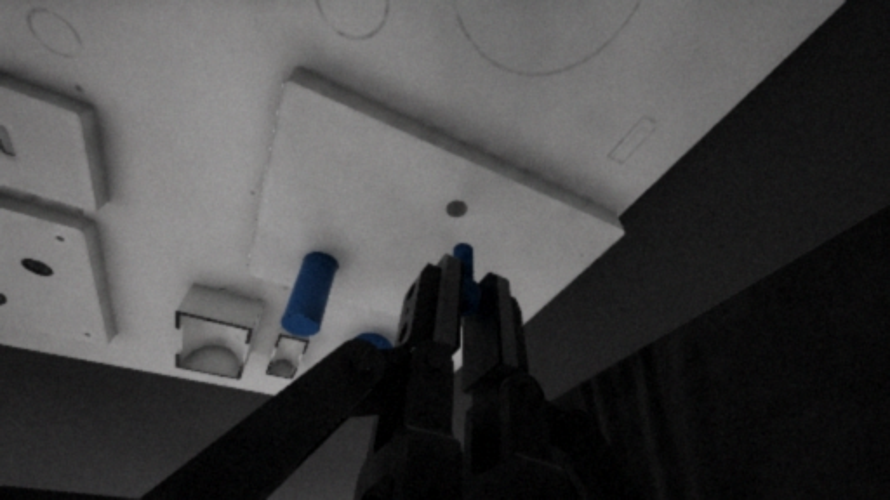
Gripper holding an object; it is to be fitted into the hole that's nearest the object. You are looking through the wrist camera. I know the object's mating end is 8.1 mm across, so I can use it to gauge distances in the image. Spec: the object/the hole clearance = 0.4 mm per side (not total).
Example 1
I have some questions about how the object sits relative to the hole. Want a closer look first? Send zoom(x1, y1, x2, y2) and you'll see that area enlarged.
zoom(380, 140, 560, 320)
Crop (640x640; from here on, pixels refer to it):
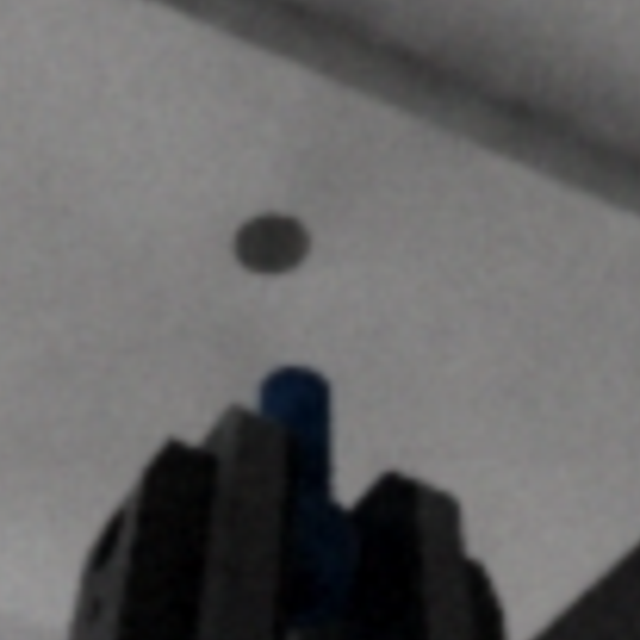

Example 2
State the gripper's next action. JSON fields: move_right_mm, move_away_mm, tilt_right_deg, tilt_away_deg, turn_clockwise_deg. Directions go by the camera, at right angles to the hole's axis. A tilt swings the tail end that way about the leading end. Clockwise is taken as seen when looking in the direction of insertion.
{"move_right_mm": -1.8, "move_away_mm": -6.4, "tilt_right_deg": 3, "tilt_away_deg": 0, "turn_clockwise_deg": 0}

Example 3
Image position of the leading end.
(295, 389)

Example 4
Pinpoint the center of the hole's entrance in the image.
(271, 245)

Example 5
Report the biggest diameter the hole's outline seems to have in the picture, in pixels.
76 px

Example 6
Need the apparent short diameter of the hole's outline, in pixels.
60 px

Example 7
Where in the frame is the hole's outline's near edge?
(270, 215)

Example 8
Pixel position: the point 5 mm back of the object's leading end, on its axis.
(294, 421)

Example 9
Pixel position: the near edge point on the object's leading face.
(293, 363)

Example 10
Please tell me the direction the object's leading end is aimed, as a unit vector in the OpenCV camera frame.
[0.04, -0.70, 0.71]

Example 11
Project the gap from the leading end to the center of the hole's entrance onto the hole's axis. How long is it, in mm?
18.1 mm

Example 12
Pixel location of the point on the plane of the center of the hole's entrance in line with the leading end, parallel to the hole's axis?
(288, 286)

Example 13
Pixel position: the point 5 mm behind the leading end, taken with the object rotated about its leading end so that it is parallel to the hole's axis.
(296, 421)
